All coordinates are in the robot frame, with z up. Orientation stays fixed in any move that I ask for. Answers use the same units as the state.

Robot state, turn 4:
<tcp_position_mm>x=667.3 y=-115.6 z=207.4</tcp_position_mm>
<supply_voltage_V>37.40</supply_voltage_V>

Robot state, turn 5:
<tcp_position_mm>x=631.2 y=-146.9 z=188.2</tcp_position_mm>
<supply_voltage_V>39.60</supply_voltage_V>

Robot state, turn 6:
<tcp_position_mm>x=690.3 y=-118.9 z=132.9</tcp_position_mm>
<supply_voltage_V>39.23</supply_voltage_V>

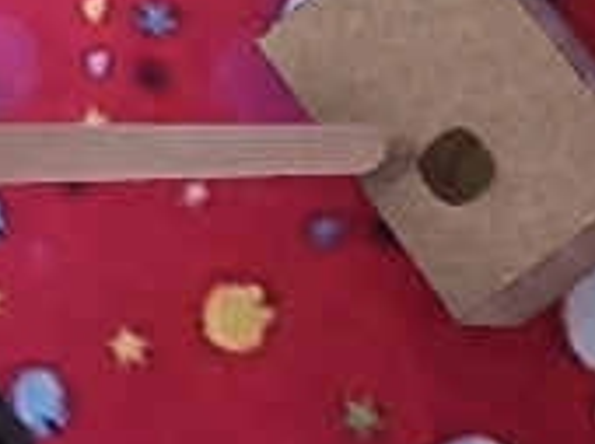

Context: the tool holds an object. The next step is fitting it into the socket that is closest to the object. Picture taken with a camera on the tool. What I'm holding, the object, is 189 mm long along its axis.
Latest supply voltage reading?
39.23 V
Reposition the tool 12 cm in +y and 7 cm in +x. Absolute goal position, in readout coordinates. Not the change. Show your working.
Now at x=690.3 y=-118.9 z=132.9
Move by x=70.0 y=120.0 z=0.0
x: 690.3 + 70.0 = 760.3
y: -118.9 + 120.0 = 1.1
z: 132.9 + 0.0 = 132.9
So: x=760.3 y=1.1 z=132.9
